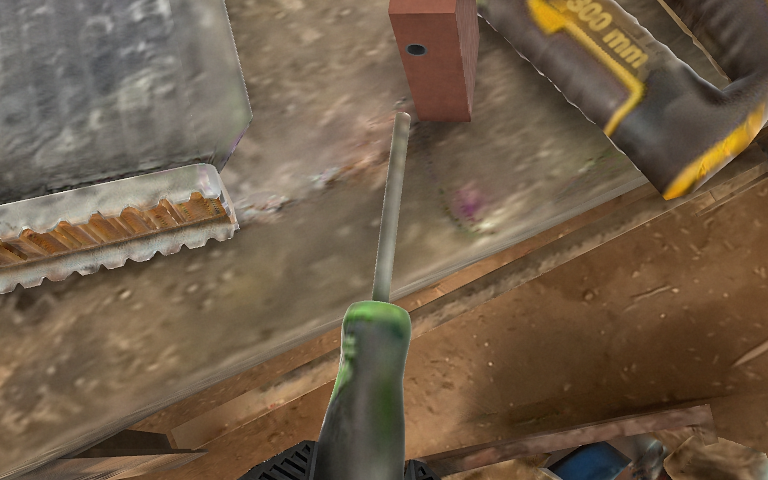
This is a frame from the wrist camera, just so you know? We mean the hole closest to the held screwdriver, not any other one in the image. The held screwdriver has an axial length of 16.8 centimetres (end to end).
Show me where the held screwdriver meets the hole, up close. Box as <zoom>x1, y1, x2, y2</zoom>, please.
<zoom>330, 30, 510, 210</zoom>
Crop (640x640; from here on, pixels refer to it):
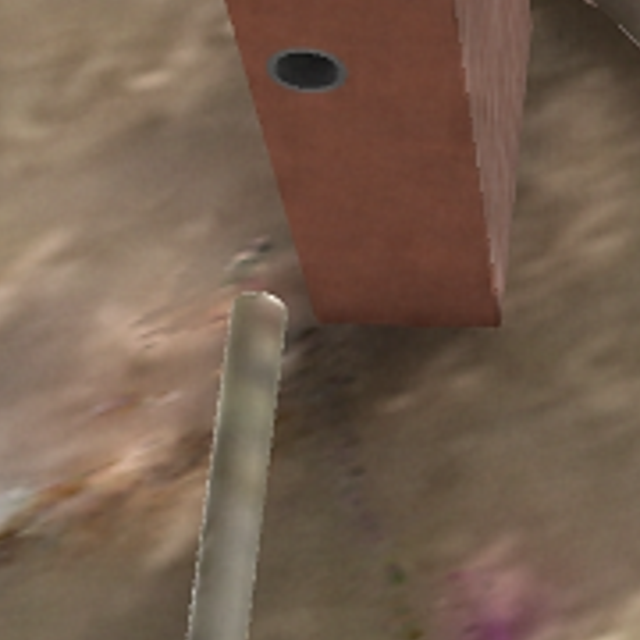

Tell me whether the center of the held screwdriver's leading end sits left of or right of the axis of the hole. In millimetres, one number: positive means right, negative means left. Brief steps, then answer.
Leading end at (260, 302), hole at (306, 70)
Gap along the axis ≈ 27.1 mm
Pushed straight in, it lands at (292, 67)
Its miss has a component of 14.7 px left
Scale that way ≈ 9.76 px/mm
Offset = 14.7 / 9.76 = 1.5 mm
So: -1.5
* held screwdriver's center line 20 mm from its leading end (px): (232, 484)
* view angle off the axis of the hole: 56 deg
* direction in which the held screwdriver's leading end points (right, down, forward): [0.14, -0.94, 0.32]
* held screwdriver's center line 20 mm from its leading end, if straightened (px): (235, 486)
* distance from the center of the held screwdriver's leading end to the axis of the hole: 1.5 mm
